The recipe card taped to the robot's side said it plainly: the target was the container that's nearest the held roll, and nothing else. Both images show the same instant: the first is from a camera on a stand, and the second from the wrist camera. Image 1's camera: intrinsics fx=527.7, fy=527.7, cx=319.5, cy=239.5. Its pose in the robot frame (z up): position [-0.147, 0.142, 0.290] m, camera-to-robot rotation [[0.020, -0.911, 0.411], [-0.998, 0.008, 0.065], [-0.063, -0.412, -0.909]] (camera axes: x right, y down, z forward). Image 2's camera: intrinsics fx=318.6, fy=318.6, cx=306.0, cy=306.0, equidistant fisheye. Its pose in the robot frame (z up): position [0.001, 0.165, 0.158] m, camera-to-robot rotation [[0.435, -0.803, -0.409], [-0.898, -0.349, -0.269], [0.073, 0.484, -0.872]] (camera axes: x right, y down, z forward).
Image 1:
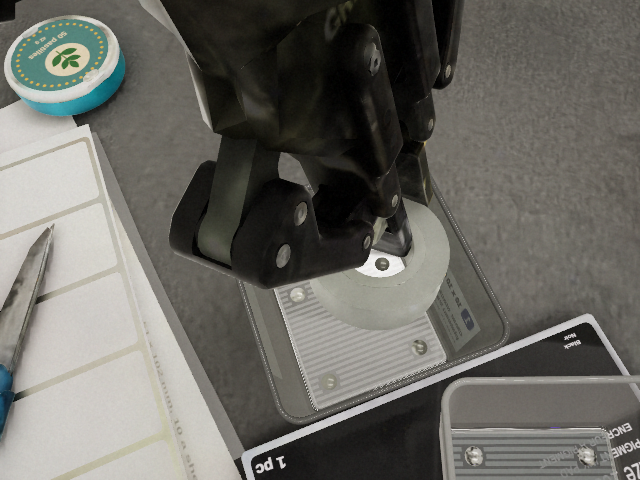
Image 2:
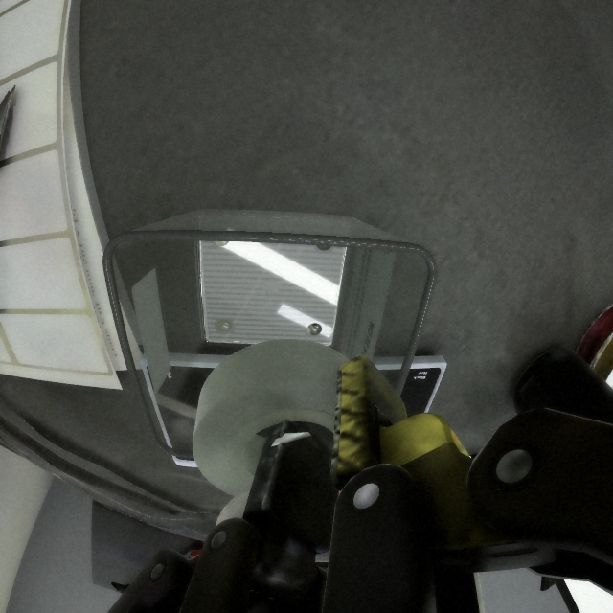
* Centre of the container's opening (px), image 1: [357, 273]
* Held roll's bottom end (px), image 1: [374, 268]
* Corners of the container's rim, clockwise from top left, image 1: [220, 217], [414, 150], [513, 337], [286, 424]
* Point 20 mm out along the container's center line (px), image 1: [357, 255]
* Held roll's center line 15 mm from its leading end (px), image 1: [377, 250]
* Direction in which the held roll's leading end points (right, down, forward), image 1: [0.01, 0.52, 0.86]
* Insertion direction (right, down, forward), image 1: [0.06, 0.41, 0.91]
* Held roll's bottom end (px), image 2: [283, 411]
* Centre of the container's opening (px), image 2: [265, 382]
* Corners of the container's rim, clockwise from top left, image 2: [103, 241], [437, 255], [372, 458], [160, 452]
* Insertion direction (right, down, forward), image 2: [-0.07, -0.48, 0.87]
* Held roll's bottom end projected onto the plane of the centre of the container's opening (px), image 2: [283, 391]
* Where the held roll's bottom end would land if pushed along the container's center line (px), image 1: [373, 276]
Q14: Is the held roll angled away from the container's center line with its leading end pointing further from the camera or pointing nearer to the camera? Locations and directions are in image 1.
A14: Nearer
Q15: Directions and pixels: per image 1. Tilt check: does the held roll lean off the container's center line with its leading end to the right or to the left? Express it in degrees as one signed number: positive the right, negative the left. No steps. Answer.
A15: -3
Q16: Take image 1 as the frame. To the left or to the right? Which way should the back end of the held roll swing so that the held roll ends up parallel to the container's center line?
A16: Left
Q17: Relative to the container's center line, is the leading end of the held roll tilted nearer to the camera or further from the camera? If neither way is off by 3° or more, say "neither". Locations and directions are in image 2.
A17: Further
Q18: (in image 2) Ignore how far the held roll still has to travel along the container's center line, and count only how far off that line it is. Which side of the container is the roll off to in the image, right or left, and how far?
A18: Right, 5.9 mm
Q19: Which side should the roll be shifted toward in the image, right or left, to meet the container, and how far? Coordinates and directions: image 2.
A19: Left, 5.9 mm
